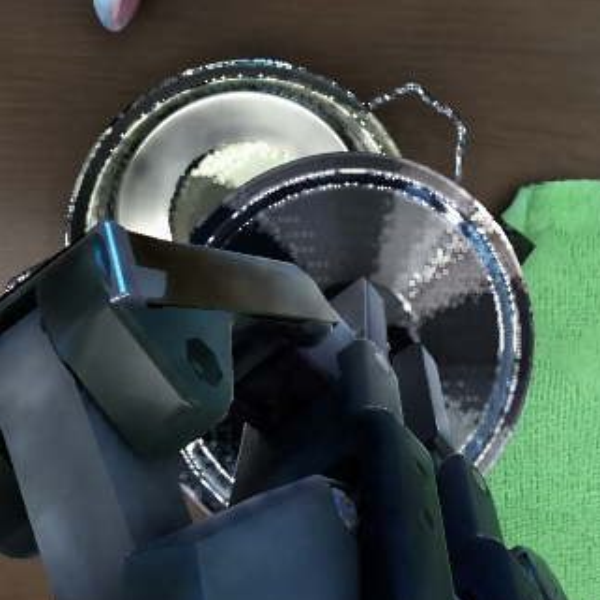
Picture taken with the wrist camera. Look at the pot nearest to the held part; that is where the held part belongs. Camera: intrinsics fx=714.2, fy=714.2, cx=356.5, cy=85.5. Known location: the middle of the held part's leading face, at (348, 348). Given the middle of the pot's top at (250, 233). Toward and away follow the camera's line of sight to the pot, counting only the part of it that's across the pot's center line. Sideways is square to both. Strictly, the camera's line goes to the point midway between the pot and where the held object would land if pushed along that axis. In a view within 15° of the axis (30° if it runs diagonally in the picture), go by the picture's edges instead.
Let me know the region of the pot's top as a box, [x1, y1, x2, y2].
[65, 59, 418, 407]
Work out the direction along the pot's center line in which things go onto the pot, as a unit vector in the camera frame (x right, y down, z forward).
[-0.22, -0.01, 0.98]
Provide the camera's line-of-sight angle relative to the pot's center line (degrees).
13°
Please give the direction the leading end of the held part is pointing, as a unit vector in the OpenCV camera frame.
[-0.21, 0.04, 0.98]
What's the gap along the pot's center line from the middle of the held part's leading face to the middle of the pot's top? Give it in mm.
Unclear when looking along the axis: roughly 26 to 48 mm. A look from the side would settle it.
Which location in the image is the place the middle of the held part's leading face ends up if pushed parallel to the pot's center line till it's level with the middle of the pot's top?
(325, 307)
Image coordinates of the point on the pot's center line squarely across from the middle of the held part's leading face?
(260, 262)
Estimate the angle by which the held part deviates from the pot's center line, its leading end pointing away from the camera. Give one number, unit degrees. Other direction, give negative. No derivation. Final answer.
3
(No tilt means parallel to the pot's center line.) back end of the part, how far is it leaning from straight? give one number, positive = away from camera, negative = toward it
-3°
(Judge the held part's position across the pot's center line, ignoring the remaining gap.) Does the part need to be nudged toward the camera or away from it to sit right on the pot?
Toward it
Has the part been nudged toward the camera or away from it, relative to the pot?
Away from it
